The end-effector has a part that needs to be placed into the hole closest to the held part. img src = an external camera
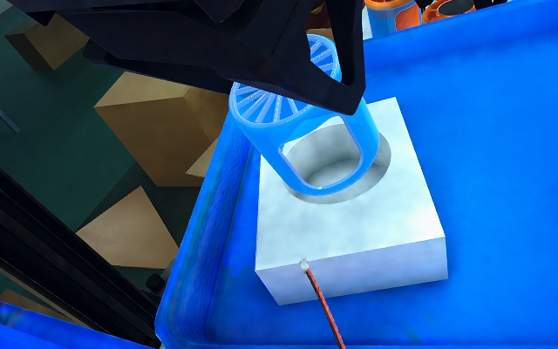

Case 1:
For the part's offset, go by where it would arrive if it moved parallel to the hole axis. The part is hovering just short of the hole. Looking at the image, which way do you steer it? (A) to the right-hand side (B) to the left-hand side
A
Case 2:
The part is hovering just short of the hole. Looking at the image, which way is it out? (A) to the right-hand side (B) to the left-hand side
B
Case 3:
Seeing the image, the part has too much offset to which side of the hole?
The left
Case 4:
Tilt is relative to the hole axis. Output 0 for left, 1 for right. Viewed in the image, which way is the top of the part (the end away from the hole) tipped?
0
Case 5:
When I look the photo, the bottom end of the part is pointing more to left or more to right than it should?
right
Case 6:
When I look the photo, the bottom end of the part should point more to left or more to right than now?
left
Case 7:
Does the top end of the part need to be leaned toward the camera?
No
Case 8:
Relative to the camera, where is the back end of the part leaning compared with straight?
Toward the camera
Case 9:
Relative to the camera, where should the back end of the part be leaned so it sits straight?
Away from the camera
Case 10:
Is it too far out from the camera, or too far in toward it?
Too far in toward the camera, 2.4 mm.
